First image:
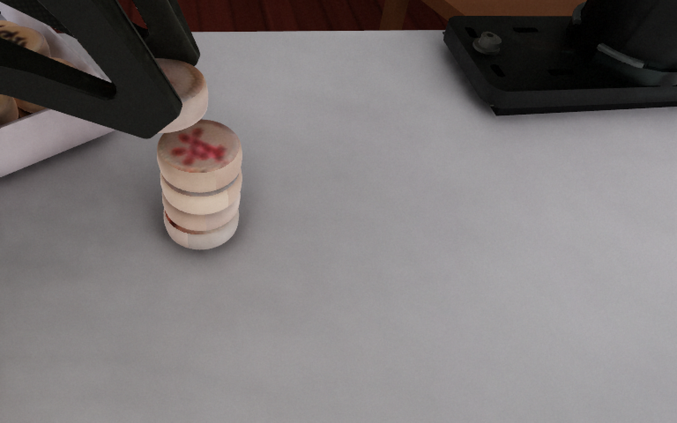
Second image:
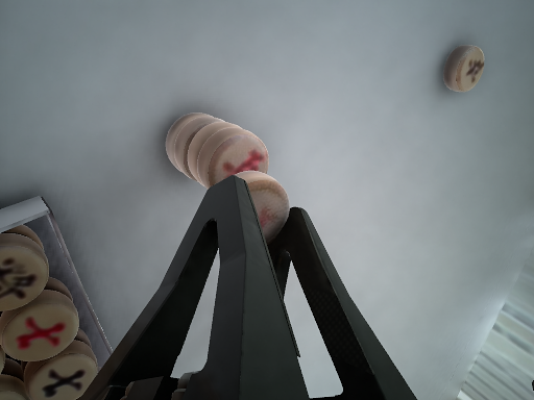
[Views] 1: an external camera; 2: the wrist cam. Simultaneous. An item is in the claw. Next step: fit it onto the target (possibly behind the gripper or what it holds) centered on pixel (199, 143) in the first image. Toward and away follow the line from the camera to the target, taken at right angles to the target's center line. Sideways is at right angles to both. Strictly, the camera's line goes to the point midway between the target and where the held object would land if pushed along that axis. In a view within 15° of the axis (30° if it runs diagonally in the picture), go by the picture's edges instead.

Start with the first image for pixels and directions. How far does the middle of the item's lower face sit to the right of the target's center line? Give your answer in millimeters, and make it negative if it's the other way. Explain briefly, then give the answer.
Leading end at [163, 108], target at [199, 143]
Gap along the axis ≈ 12.4 mm
Pushed straight on, it lands at [167, 139]
Its miss has a component of 30.9 px left
Scale that way ≈ 3.27 px/mm
Offset = 30.9 / 3.27 = 9.4 mm
So: -9.4
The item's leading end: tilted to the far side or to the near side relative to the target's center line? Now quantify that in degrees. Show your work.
If it were straight, the item would be seen about 51° from end-on
It's seen about 55° from end-on
Its rear end leans 55 - 51 = 4° to the far side, so its leading end points to the near side
So: Near side, 4°
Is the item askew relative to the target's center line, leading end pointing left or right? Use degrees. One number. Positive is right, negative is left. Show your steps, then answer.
Leading end at [163, 108]
10 mm back along its center line: [158, 79]
If it were straight, that would be at [159, 80]
The difference has a component of 0.2 px left
At about 3.69 px/mm, that's 0.2 / 3.69 = 0.1 mm
Its rear end leans asin(0.1 / 10) = 1° that way, so its leading end points right
So: 1
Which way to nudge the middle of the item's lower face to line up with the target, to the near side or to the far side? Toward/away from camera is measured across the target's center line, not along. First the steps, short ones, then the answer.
The first image: leading end at [163, 108], target at [199, 143]
The second image: leading end at [243, 205], target at [240, 168]
Let g be the gap along the axis, d the offset away from the first image's camera, and s the offset to the right in the first image
s ≈ -9.4 mm
In the first image it looks 10.8 mm out along the axis: 0.74 g + 0.67 d + 0.02 s = 10.8
In the second image it looks 7.8 mm out along the axis: 0.58 g - 0.76 d - 0.28 s = 7.8
Solving: g = 12.4 mm, d = 2.7 mm
So: Near side
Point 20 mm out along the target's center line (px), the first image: [194, 92]
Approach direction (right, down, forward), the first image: [-0.13, 0.65, 0.75]
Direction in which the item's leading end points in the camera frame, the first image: [-0.11, 0.69, 0.72]
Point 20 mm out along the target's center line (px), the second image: [270, 188]
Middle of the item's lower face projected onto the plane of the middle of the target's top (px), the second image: [226, 192]
